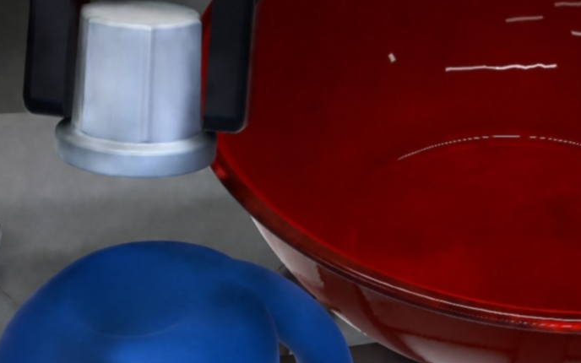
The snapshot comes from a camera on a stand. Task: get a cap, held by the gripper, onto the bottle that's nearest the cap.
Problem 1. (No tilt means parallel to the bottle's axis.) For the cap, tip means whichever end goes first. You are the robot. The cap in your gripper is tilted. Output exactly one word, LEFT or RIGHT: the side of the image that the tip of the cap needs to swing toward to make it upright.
RIGHT
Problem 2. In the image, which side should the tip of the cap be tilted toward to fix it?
Right
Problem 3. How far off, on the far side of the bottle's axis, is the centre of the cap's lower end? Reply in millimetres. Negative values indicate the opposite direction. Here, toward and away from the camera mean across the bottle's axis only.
5.1
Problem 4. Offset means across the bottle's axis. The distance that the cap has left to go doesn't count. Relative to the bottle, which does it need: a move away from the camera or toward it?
toward
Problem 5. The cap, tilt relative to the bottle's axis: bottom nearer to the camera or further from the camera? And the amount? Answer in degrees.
nearer, 21°
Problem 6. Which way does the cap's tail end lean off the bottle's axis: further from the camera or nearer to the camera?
further
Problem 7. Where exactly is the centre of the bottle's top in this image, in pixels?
(134, 288)
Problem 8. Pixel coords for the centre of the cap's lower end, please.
(135, 155)
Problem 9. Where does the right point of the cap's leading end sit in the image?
(216, 157)
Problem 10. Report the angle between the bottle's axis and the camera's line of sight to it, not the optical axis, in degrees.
48°
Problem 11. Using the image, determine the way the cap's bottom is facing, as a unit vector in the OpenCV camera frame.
[-0.07, 0.94, 0.35]
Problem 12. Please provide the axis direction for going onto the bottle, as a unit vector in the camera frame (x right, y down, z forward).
[-0.02, 0.75, 0.66]
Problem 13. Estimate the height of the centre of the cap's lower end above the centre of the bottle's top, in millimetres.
24.7 mm
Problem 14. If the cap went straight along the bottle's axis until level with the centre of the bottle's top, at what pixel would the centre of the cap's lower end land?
(141, 268)
